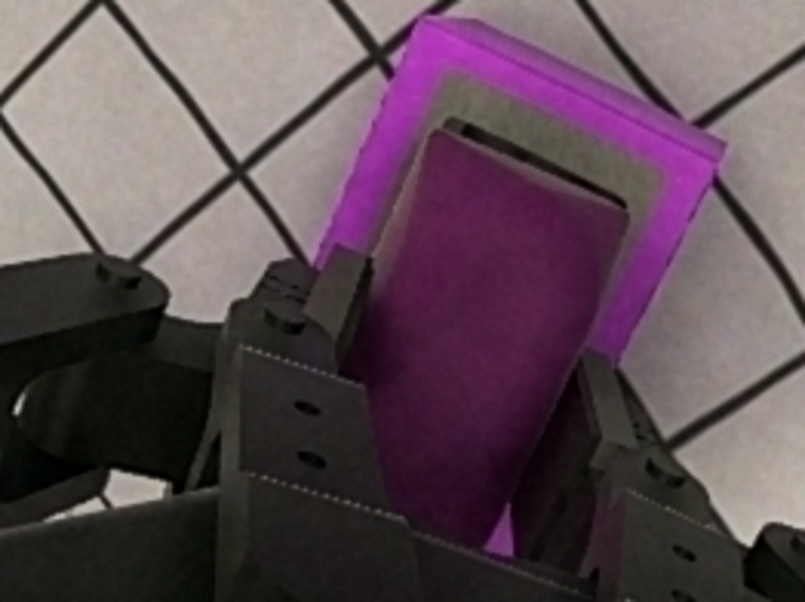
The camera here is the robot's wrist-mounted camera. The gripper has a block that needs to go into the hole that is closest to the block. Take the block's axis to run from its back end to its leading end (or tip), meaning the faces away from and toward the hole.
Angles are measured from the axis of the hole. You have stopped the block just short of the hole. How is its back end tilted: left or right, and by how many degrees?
Right, 16°
